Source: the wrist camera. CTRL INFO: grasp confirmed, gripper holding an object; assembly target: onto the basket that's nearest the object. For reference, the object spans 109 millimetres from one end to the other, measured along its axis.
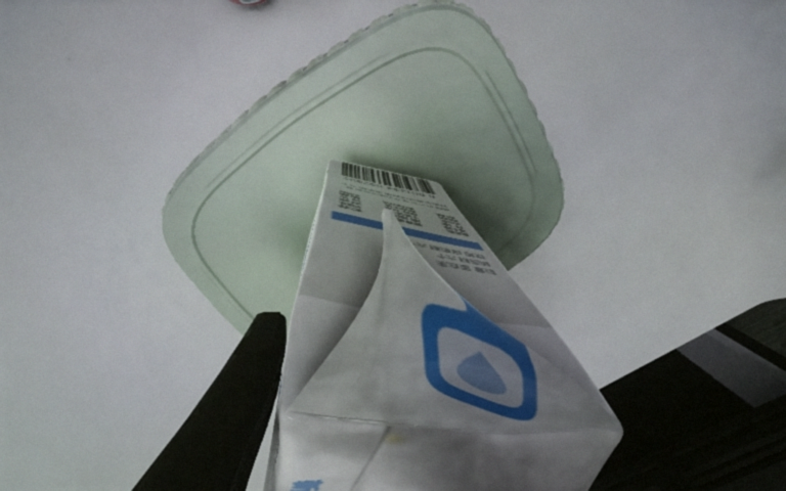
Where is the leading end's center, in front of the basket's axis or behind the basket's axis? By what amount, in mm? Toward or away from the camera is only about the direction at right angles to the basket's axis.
Behind, 3.1 mm
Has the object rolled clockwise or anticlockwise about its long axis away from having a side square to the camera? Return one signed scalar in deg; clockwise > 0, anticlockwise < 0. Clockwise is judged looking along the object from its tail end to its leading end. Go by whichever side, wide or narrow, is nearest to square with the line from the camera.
15
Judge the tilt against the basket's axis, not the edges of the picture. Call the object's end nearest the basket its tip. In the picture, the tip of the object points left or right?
left
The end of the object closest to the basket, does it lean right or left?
It leans left.
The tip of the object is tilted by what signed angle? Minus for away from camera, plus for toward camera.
+7°
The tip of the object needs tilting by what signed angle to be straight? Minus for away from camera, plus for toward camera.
-7°
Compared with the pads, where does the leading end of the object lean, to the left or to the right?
Left
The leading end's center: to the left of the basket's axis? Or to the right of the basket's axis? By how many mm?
Right, 4.6 mm
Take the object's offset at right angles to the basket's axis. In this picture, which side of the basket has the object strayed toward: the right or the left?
It has strayed toward the right.
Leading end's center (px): [366, 240]
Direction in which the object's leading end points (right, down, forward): [-0.09, -0.45, 0.89]
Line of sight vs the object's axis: 26°
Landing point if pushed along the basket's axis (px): [368, 230]
